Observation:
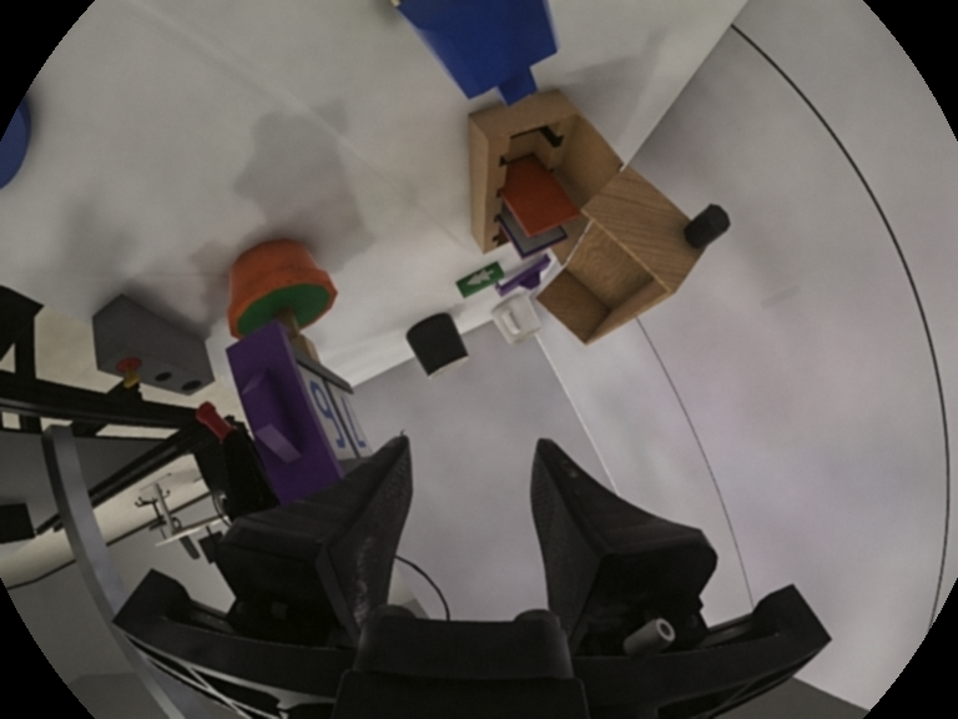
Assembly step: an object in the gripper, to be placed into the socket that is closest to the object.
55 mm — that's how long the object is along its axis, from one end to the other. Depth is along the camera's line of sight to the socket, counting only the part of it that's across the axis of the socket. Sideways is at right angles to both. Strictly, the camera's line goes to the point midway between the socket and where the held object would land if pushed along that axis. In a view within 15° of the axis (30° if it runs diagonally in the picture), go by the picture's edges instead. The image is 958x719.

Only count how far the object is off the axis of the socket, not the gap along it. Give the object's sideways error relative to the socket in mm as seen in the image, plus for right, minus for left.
+4.3 mm
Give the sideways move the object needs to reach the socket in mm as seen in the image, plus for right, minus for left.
-4.3 mm
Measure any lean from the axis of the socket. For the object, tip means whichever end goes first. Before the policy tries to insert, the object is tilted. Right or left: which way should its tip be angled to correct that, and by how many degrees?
Right, 24 degrees
